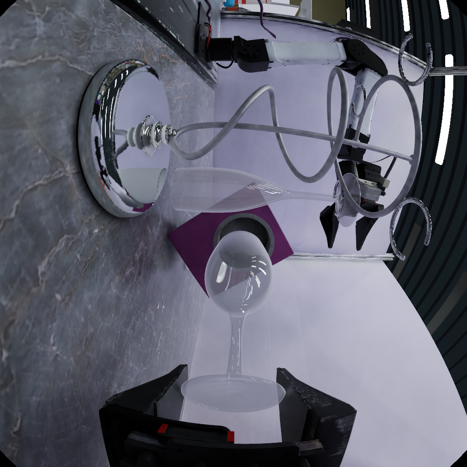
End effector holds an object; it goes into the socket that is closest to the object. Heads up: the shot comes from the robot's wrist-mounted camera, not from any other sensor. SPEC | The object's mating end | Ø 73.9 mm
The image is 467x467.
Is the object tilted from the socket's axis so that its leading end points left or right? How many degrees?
right, 1°
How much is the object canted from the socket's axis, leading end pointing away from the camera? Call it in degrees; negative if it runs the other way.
-14
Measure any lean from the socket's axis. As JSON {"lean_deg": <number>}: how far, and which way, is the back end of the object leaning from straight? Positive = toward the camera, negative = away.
{"lean_deg": -14}
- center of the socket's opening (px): [243, 243]
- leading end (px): [240, 250]
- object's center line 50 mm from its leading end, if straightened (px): [240, 264]
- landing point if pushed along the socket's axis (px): [240, 245]
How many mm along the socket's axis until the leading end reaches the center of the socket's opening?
Can't tell exactly at this size: probably 14 to 47 mm. A closer look would help.
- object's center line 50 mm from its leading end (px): [239, 273]
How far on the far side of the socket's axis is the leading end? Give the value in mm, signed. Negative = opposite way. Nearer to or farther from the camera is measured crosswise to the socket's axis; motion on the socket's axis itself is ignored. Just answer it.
+3.3
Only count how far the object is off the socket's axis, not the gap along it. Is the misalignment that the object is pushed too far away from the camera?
Yes
